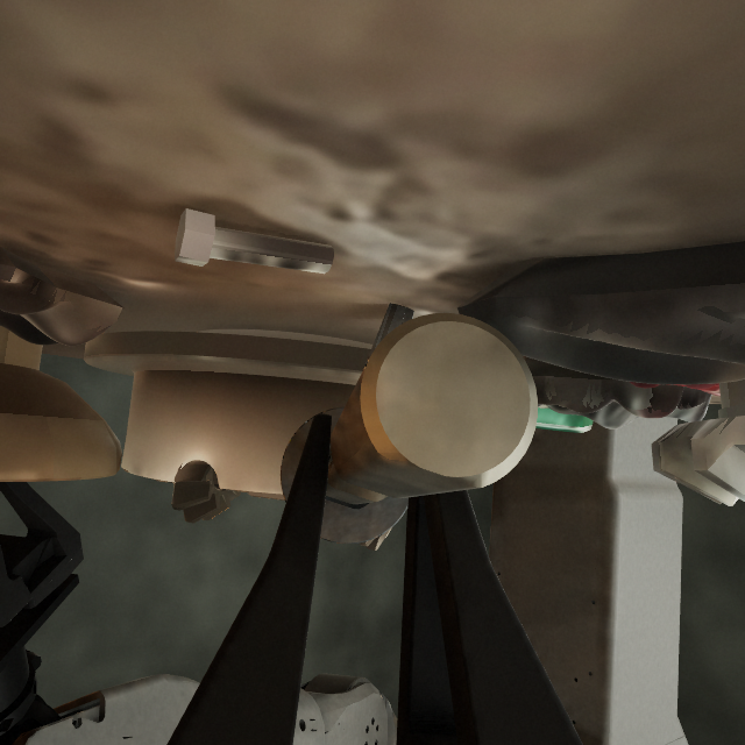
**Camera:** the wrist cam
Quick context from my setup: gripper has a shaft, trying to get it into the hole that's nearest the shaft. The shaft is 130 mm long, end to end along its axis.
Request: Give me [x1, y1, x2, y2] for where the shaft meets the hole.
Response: [210, 390, 390, 570]
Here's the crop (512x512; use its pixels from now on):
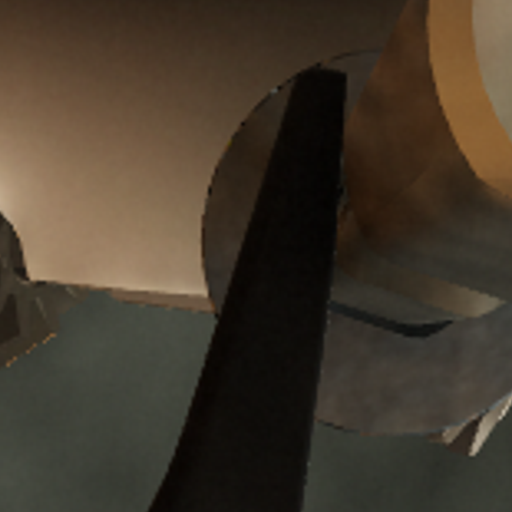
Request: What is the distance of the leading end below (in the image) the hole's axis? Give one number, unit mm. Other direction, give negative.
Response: 0
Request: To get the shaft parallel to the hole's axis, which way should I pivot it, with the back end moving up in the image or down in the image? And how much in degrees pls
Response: down, 7°
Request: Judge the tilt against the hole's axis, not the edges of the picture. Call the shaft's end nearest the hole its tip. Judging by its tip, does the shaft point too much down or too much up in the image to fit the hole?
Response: down
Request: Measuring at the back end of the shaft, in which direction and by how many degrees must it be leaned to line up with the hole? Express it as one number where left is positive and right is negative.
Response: +10°
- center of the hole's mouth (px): (392, 240)
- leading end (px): (386, 238)
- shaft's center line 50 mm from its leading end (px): (440, 200)
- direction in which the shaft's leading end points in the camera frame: [-0.13, 0.23, 0.96]
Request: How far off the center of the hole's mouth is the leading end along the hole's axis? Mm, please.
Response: Can't tell exactly from nearly end-on: about 0 to 14 mm. A side view would settle it.
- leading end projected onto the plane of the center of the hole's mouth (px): (388, 237)
